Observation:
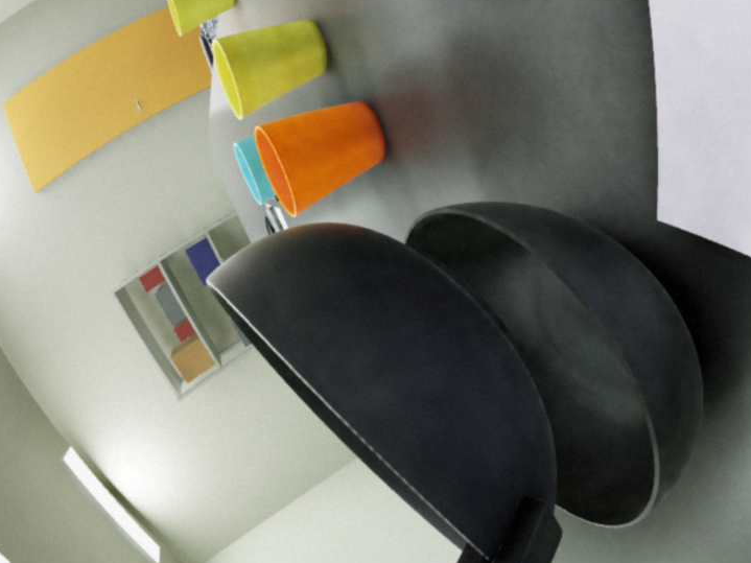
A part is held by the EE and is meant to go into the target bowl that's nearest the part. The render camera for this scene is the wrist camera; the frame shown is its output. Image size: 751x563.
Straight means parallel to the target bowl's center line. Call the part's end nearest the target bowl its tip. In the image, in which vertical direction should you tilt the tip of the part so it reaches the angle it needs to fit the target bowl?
Down

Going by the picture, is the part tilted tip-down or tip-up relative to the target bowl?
tip-up

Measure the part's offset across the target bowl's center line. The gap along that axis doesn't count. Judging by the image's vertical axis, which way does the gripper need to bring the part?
Down

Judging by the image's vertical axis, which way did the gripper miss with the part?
Up

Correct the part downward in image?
Yes

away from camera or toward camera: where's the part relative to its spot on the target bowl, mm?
toward camera, 6.5 mm
